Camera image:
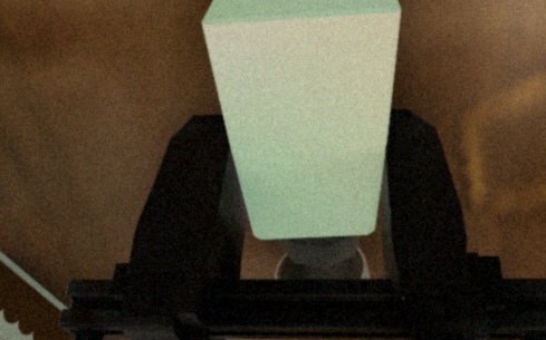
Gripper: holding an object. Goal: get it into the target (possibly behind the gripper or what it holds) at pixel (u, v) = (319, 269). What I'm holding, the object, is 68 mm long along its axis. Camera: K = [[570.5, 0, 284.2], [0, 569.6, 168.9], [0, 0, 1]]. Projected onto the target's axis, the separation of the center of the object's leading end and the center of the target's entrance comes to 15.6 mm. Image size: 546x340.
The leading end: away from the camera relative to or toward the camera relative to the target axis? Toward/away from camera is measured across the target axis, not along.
toward
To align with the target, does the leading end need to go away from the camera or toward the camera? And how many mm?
away, 3.8 mm
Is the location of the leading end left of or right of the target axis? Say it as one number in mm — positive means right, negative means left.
2.4
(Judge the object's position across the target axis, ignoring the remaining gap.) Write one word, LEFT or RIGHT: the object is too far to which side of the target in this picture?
RIGHT
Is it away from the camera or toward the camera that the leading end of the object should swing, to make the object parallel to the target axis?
away
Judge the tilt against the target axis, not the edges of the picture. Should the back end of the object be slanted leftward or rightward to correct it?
It should be slanted leftward.
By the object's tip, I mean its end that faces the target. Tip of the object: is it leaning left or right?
Left.
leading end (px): (319, 238)
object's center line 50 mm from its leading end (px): (311, 67)
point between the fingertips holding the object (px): (311, 135)
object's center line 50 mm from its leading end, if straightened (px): (274, 79)
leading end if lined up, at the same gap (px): (308, 232)
